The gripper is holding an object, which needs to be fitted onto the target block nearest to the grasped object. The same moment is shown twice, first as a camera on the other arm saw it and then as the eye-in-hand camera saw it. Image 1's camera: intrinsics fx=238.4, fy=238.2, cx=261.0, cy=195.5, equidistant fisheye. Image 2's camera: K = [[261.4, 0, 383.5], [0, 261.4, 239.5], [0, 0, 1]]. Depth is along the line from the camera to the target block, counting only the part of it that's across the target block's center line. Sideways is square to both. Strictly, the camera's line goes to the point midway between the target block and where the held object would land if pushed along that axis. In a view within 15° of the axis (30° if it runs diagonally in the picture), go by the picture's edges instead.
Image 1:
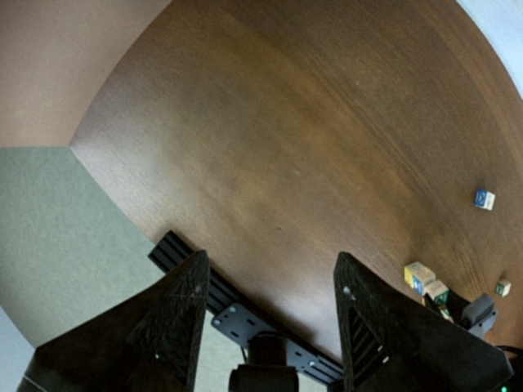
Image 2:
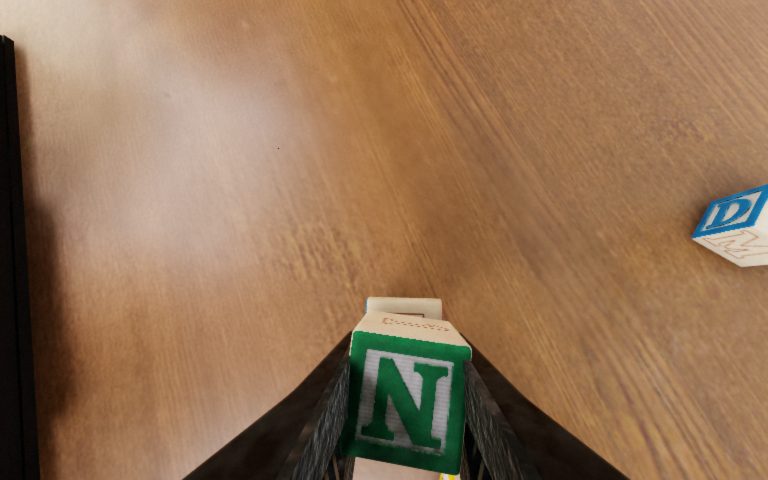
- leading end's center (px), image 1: (430, 289)
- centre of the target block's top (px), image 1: (428, 285)
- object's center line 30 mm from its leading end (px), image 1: (440, 300)
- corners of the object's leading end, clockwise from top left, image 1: (423, 286), (438, 278), (436, 292), (422, 299)
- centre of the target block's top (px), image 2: (403, 338)
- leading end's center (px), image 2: (403, 357)
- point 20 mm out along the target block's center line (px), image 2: (404, 348)
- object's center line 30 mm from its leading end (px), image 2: (404, 401)
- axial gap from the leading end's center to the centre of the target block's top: 5 mm
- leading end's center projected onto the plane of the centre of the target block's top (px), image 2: (403, 355)
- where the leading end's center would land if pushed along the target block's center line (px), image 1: (429, 288)
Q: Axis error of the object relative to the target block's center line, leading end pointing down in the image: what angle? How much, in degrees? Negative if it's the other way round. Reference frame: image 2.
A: -7
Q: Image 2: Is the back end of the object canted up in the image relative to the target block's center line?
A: no
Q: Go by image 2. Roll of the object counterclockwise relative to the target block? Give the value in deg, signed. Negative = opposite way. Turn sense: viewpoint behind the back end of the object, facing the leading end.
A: -6
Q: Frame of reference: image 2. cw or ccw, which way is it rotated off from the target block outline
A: cw
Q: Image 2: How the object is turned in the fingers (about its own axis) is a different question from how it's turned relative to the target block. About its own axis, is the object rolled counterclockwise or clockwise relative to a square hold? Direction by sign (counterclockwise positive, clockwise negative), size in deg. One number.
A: -7
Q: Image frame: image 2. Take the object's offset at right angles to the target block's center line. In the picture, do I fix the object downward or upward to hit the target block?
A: Fix it upward in the picture.
